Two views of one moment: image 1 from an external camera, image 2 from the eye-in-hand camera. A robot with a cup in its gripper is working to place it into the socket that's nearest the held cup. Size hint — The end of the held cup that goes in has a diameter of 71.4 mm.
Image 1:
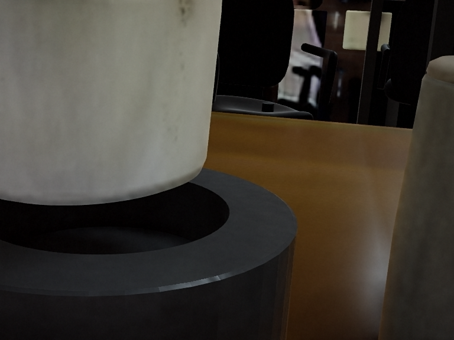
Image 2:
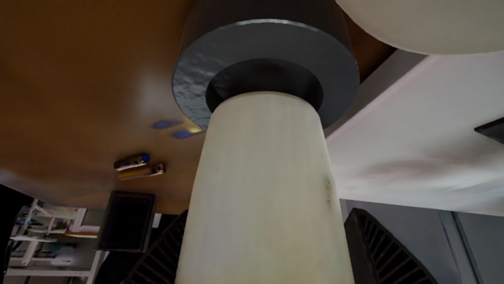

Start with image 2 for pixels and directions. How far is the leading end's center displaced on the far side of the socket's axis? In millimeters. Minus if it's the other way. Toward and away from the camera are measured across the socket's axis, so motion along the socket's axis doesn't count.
4.6
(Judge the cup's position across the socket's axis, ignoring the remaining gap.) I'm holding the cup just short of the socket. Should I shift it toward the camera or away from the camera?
I should shift it toward the camera.
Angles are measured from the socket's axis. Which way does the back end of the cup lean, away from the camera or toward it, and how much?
Away from the camera, 4 degrees.
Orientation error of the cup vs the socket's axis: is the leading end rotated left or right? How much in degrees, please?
0 degrees
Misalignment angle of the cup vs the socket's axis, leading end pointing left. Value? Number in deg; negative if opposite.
0
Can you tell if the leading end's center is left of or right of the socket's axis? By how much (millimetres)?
0.5 mm right
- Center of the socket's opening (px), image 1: [105, 204]
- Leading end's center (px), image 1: [90, 173]
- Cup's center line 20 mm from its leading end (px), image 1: [85, 105]
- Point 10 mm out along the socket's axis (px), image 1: [106, 172]
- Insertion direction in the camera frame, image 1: [-0.06, 0.96, 0.26]
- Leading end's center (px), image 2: [264, 120]
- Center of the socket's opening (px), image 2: [263, 103]
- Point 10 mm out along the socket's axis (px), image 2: [263, 116]
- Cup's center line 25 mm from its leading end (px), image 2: [264, 157]
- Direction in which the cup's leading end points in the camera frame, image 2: [0.03, -0.91, 0.41]
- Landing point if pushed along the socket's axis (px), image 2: [264, 108]
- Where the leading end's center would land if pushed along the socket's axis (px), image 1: [90, 205]
